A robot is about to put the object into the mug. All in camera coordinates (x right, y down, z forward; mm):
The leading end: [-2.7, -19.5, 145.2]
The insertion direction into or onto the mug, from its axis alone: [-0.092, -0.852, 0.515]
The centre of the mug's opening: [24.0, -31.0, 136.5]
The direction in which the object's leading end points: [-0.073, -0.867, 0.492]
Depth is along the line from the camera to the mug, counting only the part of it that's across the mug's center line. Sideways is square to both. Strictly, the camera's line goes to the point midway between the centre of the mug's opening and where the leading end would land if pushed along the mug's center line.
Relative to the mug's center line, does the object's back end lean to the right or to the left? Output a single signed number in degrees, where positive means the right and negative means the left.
-1.4

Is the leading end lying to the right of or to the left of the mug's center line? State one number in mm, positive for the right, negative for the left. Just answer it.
-29

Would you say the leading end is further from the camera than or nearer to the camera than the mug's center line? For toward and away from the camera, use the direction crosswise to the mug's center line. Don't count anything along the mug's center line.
further

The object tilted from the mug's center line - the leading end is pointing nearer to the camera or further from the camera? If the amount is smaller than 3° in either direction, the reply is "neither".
neither
